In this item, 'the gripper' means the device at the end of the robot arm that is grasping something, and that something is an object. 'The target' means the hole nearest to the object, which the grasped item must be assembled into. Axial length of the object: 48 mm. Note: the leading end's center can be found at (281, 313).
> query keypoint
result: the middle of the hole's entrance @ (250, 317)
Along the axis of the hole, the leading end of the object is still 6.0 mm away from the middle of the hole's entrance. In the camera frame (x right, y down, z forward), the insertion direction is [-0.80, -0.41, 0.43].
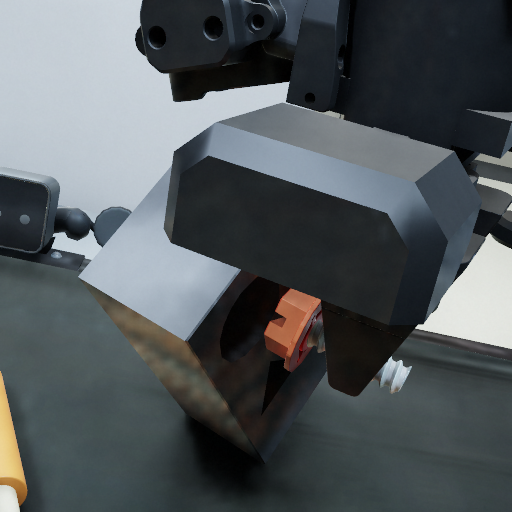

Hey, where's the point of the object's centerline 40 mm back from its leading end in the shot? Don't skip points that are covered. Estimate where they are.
(382, 369)
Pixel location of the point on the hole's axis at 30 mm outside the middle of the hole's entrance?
(323, 357)
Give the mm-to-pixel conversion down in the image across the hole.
2.9
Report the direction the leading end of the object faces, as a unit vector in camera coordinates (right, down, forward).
[-0.84, -0.45, 0.28]
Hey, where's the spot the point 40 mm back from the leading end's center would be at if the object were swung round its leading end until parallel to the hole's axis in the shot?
(380, 366)
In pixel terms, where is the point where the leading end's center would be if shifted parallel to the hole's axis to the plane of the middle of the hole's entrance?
(268, 305)
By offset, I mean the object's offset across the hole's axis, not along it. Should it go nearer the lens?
Yes
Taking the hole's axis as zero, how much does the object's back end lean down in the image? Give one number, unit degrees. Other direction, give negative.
1
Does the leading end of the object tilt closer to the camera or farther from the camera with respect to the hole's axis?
closer
